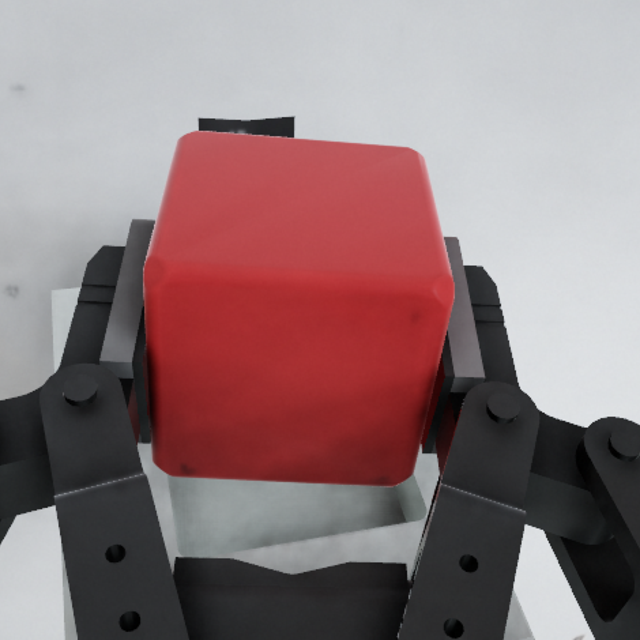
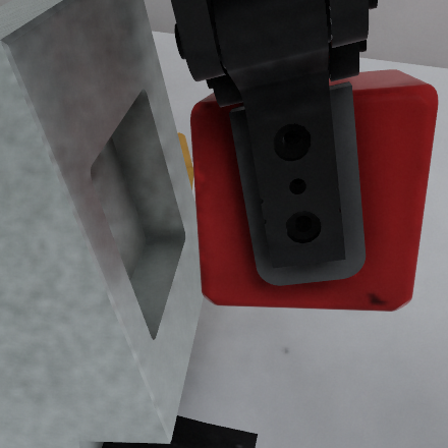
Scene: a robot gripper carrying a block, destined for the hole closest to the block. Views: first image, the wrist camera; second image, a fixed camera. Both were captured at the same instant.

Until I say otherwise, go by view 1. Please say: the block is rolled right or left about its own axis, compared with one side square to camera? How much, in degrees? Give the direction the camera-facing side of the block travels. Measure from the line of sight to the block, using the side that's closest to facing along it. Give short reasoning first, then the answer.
Across its leading end, its midline runs from (168, 391) to (399, 403)
Square to the camera, that would run from (169, 388) to (400, 407)
So it's rolled about 2° right
Answer: 2° right
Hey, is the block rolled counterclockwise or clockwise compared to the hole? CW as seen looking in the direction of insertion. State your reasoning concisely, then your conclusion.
Across its leading end, its midline runs from (168, 391) to (399, 403)
Matched to the hole, that would run from (168, 411) to (394, 384)
So it's rolled about 14° clockwise
Answer: clockwise
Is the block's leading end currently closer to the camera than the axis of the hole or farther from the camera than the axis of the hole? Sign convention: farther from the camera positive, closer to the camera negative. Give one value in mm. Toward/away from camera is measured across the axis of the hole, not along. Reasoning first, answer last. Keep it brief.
View 1: leading end at (285, 397), hole at (283, 436)
View 2: leading end at (211, 187), hole at (149, 211)
Let g be the gap along the axis, d the offset away from view 1's camera, and s the offset to the right in view 1
s ≈ -0.4 mm
In view 1 it looks 8.0 mm out along the axis: 0.6 g + 0.8 d = 8.0
In view 2 it looks 17.4 mm out along the axis: 0.94 g + 0.07 d - 0.32 s = 17.4
Solving: g = 18.7 mm, d = -4.0 mm
Answer: -4.0
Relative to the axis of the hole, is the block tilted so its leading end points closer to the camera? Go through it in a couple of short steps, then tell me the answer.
If it were straight, the block would be seen about 40° from end-on
It's seen about 46° from end-on
Its rear end leans 46 - 40 = 6° farther from the camera, so its leading end points closer to the camera
Answer: yes
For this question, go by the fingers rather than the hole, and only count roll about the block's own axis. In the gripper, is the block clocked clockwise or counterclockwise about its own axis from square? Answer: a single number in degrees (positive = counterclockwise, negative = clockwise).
0
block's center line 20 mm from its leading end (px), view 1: (292, 321)
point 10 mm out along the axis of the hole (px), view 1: (286, 408)
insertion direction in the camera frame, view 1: [-0.11, 0.71, 0.70]
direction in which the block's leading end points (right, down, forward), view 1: [-0.10, 0.78, 0.61]
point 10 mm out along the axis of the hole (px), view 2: (183, 206)
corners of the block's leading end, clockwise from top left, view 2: (186, 105), (221, 84), (227, 239), (200, 307)
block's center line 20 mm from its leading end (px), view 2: (289, 185)
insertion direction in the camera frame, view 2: [-0.94, 0.07, 0.34]
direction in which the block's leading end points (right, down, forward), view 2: [-0.96, -0.03, 0.28]
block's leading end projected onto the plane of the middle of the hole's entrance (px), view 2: (146, 196)
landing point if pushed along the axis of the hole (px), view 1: (279, 451)
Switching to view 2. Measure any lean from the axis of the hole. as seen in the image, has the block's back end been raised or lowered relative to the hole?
it's been lowered.
